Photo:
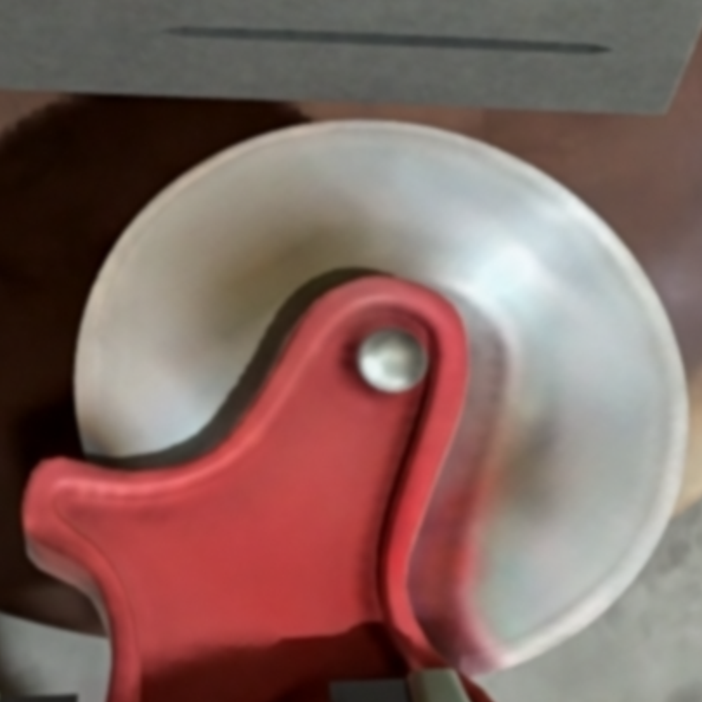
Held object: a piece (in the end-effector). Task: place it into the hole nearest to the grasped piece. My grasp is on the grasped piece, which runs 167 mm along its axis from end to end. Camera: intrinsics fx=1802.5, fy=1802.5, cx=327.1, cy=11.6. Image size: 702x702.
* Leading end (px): [372, 121]

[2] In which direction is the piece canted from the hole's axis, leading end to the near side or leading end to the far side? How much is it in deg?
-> 0°

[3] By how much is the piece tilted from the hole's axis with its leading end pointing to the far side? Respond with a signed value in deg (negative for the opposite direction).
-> 0
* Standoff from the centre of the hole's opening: 13 mm
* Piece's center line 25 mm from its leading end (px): [381, 293]

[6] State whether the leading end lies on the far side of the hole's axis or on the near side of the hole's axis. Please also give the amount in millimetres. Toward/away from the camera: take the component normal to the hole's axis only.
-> 0 mm

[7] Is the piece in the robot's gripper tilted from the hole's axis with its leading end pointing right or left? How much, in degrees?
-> 0°
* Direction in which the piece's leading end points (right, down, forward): [-0.03, -0.78, 0.63]
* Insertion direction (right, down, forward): [-0.02, -0.78, 0.62]
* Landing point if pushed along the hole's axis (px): [368, 39]
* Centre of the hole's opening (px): [389, 39]
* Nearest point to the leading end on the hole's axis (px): [393, 121]
